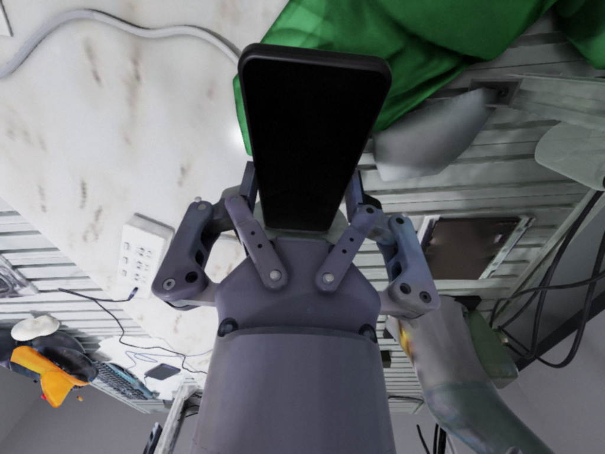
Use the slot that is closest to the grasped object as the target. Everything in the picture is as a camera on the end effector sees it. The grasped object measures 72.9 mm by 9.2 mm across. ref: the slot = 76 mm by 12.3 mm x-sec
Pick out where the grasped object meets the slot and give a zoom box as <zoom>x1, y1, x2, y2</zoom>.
<zoom>130, 0, 500, 370</zoom>
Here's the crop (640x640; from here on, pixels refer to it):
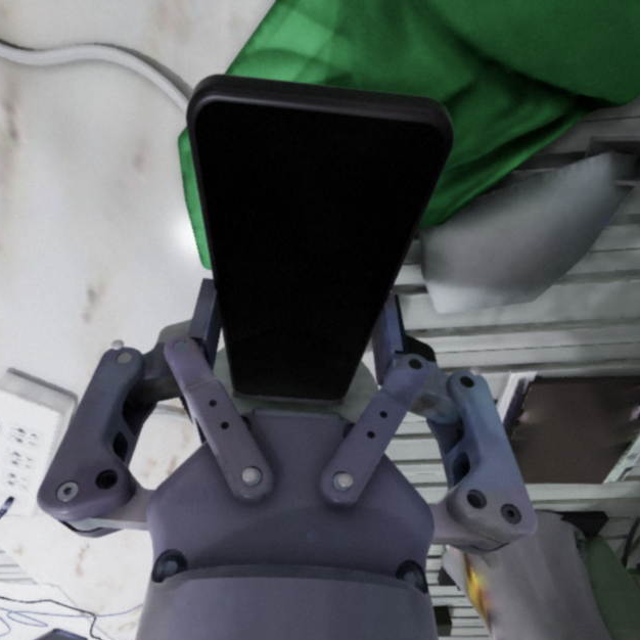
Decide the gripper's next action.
Swing the grasped object's tail end 10° away from the camera, pivoting on its leading end. Shift the grasped object 4.6 mm away from the camera. Then guide it straight in.
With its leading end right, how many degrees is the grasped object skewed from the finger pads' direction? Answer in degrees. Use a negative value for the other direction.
0
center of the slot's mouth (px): (288, 394)
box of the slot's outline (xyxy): [231, 383, 344, 405]
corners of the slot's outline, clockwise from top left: (234, 383), (343, 391), (344, 405), (231, 397)
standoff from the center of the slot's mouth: 7.6 mm
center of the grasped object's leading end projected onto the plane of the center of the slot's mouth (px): (288, 399)
